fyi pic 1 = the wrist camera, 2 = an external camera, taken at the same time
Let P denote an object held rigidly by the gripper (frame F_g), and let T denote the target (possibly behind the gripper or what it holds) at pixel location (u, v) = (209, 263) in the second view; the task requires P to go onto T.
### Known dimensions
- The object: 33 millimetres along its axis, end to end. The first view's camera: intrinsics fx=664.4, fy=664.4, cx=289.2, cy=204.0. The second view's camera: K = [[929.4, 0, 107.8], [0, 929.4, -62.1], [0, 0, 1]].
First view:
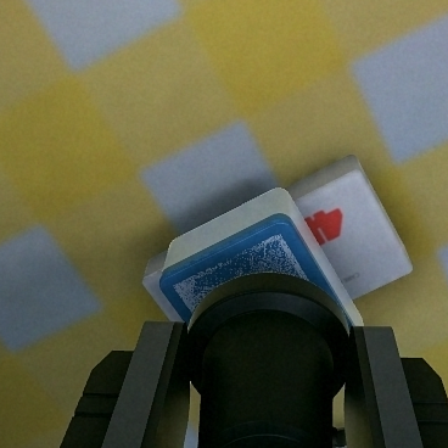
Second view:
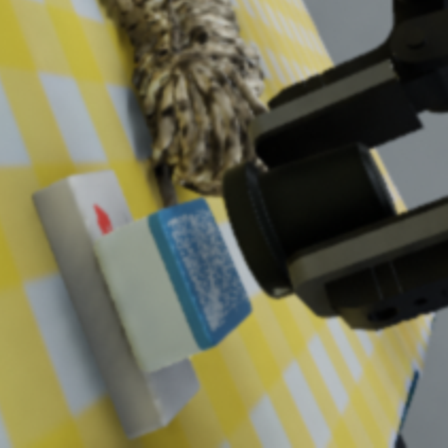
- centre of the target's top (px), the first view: [269, 325]
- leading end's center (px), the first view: [268, 337]
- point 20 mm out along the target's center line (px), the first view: [269, 387]
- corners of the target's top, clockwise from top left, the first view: [151, 281], [285, 214], [377, 367], [254, 421]
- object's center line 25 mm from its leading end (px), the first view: [265, 436]
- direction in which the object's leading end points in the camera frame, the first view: [-0.01, -0.45, 0.89]
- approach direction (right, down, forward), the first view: [-0.03, -0.41, 0.91]
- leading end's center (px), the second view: [248, 233]
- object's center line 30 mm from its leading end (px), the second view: [369, 187]
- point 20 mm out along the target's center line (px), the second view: [284, 232]
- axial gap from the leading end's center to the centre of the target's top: 13 mm
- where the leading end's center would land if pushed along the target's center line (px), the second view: [198, 255]
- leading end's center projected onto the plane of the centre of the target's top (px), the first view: [268, 300]
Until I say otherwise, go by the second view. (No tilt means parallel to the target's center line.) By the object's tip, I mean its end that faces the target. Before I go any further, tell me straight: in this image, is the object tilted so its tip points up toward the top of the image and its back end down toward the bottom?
Yes
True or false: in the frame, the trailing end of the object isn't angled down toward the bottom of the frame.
False
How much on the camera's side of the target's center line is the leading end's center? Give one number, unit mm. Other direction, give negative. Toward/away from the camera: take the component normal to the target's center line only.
+6
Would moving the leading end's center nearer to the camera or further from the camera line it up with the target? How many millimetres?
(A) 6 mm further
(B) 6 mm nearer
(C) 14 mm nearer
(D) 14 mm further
A
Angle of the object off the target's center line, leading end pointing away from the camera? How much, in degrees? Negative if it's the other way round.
-1
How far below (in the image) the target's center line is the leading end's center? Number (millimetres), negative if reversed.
-3
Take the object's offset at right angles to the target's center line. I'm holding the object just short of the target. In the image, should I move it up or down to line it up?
down
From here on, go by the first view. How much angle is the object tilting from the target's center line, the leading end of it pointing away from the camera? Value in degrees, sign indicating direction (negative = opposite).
-2
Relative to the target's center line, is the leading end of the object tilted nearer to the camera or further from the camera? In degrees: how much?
nearer, 2°
